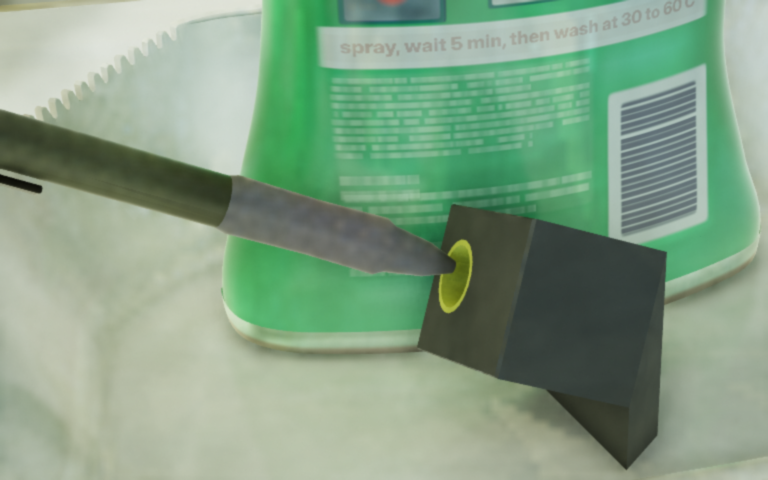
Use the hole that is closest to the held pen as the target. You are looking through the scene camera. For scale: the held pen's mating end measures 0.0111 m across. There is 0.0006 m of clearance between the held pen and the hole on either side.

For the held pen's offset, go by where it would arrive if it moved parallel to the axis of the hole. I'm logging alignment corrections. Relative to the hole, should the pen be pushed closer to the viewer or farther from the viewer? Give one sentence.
It should be pushed farther from the viewer.
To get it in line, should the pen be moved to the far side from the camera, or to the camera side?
To the far side from the camera, 1.9 mm.
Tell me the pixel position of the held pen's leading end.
(452, 266)
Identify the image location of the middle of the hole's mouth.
(455, 276)
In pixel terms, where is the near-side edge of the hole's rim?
(467, 279)
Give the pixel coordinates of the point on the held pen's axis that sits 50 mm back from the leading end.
(211, 199)
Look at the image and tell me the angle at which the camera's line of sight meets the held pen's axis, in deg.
66 degrees
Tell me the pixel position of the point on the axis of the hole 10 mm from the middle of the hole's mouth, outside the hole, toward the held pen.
(408, 265)
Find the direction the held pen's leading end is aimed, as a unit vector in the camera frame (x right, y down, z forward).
[0.90, 0.25, 0.37]
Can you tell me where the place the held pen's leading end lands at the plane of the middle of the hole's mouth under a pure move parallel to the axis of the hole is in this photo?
(461, 268)
